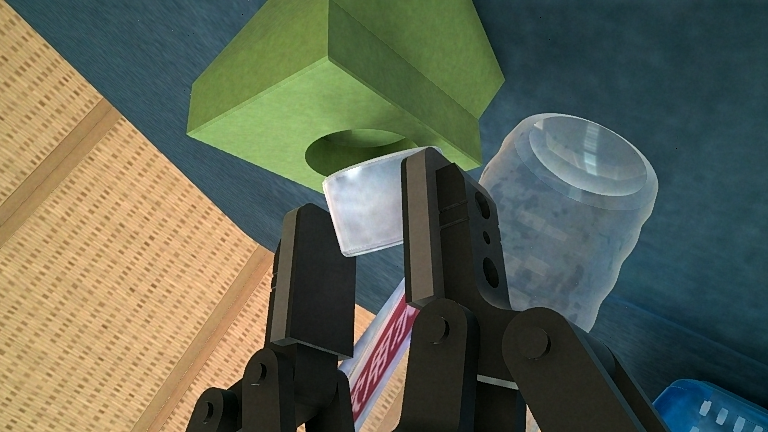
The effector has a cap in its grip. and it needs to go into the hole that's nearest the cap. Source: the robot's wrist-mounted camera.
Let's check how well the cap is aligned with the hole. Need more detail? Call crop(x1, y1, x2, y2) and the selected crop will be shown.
crop(220, 0, 520, 300)
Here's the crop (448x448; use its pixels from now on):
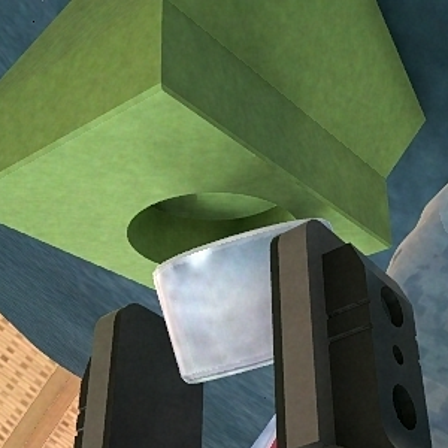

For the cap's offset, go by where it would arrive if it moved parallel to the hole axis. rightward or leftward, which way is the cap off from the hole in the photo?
rightward

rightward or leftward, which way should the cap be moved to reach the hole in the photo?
leftward

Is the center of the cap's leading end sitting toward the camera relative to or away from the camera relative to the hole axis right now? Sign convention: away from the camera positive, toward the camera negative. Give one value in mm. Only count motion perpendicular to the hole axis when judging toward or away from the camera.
-13.9

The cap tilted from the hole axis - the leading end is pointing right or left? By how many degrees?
left, 15°

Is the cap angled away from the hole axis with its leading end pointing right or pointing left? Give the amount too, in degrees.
left, 15°

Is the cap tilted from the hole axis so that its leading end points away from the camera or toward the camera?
toward

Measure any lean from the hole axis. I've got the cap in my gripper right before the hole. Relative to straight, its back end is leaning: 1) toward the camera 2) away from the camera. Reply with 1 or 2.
2
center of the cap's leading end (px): [239, 244]
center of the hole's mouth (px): [214, 236]
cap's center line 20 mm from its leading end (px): [271, 351]
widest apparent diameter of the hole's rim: 173 px
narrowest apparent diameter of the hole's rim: 80 px
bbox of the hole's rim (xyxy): [126, 192, 300, 272]
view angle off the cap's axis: 84°
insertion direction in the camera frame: [-0.02, -0.93, 0.36]
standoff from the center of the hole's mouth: 8.7 mm
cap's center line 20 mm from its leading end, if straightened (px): [242, 349]
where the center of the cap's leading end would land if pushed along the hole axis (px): [238, 201]
